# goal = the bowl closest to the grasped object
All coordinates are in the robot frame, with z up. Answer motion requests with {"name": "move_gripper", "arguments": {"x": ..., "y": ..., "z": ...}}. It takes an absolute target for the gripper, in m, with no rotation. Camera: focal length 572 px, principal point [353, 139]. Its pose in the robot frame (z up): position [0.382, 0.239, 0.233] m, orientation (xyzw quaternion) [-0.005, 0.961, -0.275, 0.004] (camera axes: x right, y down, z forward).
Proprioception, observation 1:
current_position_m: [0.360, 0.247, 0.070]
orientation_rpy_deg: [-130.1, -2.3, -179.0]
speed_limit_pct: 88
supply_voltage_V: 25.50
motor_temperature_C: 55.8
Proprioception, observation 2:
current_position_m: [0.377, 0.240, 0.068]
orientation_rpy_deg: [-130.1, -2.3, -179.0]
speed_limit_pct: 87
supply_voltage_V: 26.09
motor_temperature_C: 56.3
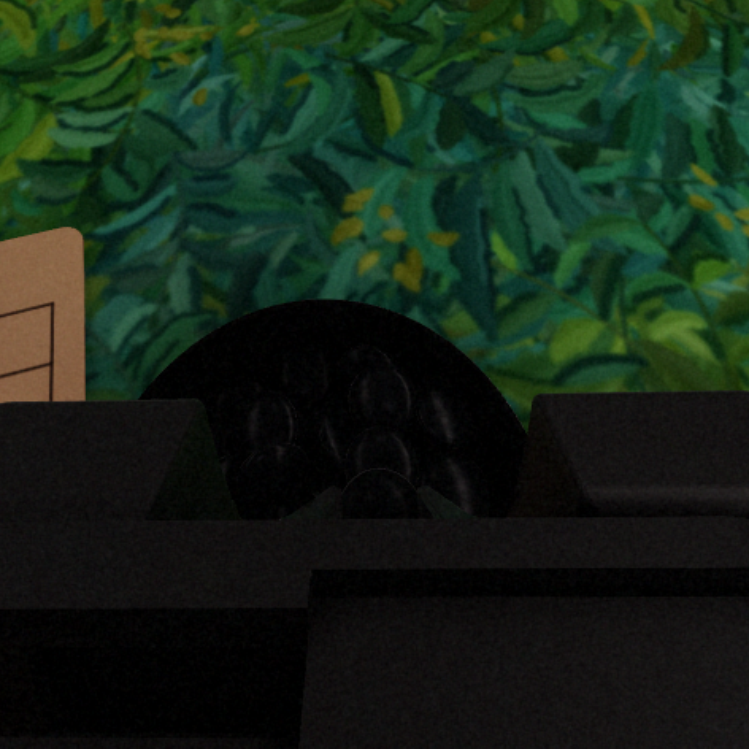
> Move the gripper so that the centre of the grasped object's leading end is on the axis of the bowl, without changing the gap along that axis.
{"name": "move_gripper", "arguments": {"x": 0.393, "y": 0.246, "z": 0.068}}
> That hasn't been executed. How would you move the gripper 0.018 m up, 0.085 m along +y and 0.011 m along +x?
{"name": "move_gripper", "arguments": {"x": 0.388, "y": 0.325, "z": 0.086}}
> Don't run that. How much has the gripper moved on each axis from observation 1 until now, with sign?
[0.017, -0.007, -0.002]
